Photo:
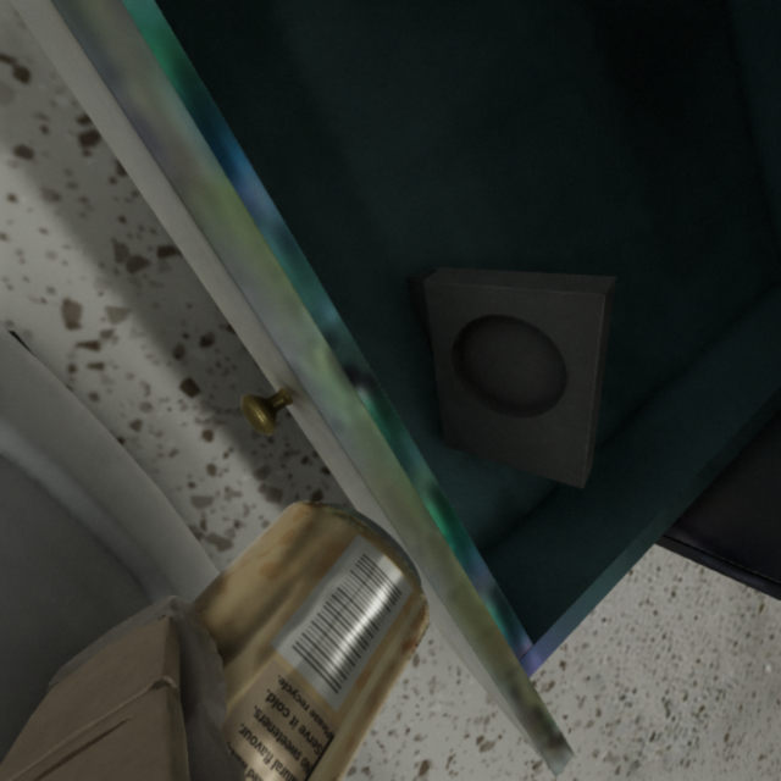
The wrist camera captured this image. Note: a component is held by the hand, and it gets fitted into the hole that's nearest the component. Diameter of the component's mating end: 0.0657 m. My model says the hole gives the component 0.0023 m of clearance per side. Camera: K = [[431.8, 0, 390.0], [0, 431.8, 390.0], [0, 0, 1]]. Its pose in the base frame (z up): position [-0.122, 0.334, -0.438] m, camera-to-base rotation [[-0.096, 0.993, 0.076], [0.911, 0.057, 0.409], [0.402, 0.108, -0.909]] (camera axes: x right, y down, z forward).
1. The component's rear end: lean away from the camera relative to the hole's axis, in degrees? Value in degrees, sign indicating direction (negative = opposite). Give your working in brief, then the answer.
If it were straight, the component would be seen about 68° from end-on
It's seen about 68° from end-on
Its rear end leans 68 - 68 = 0°
Answer: 0
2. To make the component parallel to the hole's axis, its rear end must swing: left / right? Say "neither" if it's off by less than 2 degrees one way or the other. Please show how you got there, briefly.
Leading end at (366,550)
50 mm back along its center line: (269,677)
If it were straight, that would be at (270,678)
The difference has a component of 1.2 px left
At about 3.35 px/mm, that's 1.2 / 3.35 = 0.4 mm
Its rear end leans asin(0.4 / 50) = 0° that way
Answer: neither
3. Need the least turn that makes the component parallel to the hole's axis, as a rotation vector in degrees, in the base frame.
[0, 0, 0]
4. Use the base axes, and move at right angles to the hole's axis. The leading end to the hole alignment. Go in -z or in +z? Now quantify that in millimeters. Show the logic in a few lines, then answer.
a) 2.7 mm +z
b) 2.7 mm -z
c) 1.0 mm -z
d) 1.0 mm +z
Move right ≈ 0.8 mm, along [0.50, 0.68, 0.54]
Move away from the camera ≈ 4.3 mm, along [0.67, 0.09, -0.73]
z: 0.8 × 0.54 + 4.3 × -0.73 = -2.7 mm
Answer: b
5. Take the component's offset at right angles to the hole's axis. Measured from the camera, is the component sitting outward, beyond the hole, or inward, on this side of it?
Inward
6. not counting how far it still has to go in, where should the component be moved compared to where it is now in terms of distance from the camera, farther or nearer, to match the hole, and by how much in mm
farther, 4.3 mm
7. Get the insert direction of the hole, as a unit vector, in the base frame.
[-0.55, 0.73, -0.41]
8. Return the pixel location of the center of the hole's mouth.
(505,369)
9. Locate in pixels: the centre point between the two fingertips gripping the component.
(221,703)
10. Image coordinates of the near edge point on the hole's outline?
(537,327)
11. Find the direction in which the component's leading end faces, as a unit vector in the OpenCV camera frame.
[0.56, -0.54, 0.63]
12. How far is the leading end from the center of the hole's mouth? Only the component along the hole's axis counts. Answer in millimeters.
139.8 mm
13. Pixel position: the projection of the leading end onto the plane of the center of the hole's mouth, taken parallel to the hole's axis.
(507,364)
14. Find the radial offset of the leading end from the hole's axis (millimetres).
4.3 mm
